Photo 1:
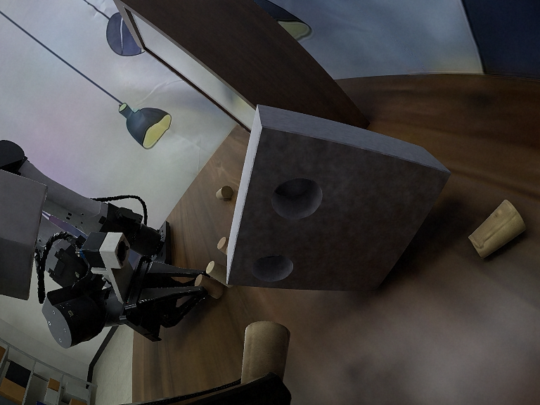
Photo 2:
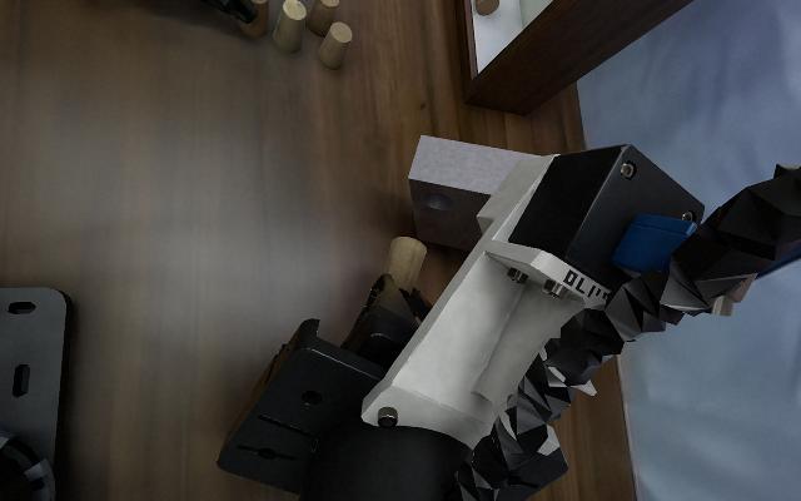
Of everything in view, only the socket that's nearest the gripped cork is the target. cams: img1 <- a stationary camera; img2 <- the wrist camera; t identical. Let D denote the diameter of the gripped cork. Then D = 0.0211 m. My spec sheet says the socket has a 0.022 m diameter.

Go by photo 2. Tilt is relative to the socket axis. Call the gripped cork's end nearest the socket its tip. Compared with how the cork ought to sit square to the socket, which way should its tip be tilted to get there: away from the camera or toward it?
Toward it
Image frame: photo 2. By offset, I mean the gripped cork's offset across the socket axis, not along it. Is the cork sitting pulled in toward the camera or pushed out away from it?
Pulled in toward the camera, 2.2 mm.
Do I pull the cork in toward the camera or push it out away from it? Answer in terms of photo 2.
Push it out away from the camera, 2.2 mm.
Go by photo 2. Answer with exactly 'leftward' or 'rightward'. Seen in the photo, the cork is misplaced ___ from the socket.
leftward
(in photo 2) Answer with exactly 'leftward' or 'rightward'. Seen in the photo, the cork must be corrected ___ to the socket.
rightward
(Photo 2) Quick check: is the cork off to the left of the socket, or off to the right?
It's off to the left.
